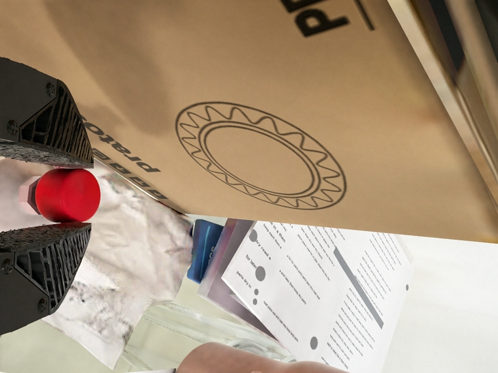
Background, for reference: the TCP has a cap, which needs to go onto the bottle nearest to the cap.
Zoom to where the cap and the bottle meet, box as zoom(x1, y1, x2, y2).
zoom(0, 140, 100, 240)
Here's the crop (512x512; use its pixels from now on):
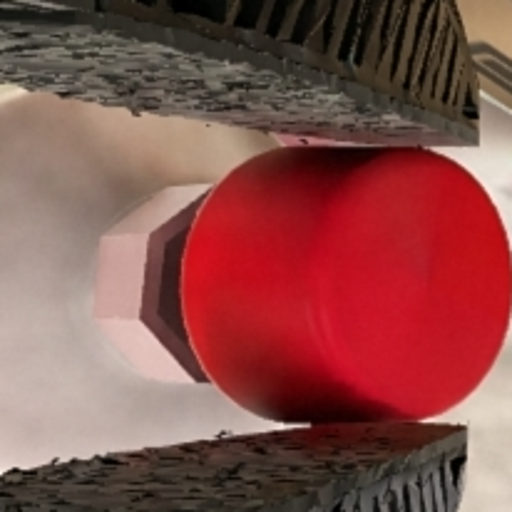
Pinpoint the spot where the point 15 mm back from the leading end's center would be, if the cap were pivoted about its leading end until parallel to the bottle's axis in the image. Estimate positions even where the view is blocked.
[362, 286]
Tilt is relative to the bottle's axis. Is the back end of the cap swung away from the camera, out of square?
Yes
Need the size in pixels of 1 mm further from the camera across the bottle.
11.6
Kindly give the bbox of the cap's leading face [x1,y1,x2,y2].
[170, 146, 390, 423]
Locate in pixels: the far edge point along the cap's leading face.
[391, 287]
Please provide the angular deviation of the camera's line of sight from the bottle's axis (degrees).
21.1°
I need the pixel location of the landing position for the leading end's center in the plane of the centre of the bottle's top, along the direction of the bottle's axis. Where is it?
[253, 284]
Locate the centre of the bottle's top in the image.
[250, 284]
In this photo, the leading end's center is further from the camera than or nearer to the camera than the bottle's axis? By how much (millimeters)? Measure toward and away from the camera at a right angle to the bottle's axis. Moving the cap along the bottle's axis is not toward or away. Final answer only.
further, 0.3 mm
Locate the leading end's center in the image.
[287, 284]
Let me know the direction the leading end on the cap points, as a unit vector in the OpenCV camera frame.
[-0.93, 0.01, 0.37]
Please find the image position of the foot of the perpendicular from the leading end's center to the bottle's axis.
[284, 285]
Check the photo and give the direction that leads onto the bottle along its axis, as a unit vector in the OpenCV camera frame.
[-0.72, 0.01, 0.69]
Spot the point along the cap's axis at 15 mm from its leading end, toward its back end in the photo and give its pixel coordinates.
[422, 284]
